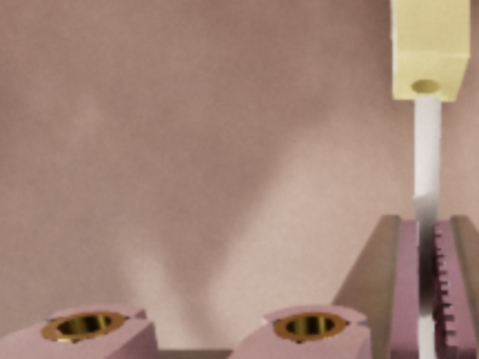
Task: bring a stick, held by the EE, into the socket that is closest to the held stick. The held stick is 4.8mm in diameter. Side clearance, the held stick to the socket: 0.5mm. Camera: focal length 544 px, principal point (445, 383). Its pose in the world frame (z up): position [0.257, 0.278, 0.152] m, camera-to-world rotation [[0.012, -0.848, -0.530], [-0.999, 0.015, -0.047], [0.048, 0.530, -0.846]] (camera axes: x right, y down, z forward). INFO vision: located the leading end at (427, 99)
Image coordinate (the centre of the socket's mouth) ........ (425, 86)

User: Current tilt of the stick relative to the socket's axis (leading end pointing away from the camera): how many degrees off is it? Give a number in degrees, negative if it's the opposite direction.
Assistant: -13

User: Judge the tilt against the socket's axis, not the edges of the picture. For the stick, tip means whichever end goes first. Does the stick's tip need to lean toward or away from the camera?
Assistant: It needs to lean away from the camera.

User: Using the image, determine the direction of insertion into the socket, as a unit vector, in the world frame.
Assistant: [0.88, 0.00, -0.48]

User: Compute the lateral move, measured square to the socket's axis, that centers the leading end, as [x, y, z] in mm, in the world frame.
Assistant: [-1.4, 0.3, -2.5]

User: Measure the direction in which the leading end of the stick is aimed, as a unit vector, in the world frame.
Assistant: [0.96, -0.02, -0.27]

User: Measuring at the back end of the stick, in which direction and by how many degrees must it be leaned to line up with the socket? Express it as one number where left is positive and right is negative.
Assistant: -2°

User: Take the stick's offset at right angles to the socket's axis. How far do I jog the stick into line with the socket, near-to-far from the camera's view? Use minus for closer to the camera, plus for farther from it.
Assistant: +2.8 mm

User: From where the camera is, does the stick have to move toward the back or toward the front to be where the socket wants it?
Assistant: back
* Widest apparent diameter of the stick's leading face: 26 px
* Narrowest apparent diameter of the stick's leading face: 5 px
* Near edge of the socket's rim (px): (425, 79)
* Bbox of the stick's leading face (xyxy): [415, 96, 440, 101]
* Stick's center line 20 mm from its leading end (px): (426, 210)
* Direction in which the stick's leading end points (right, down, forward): [0.02, -0.96, -0.29]
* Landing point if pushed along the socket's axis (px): (427, 79)
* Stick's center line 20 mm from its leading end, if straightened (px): (429, 207)
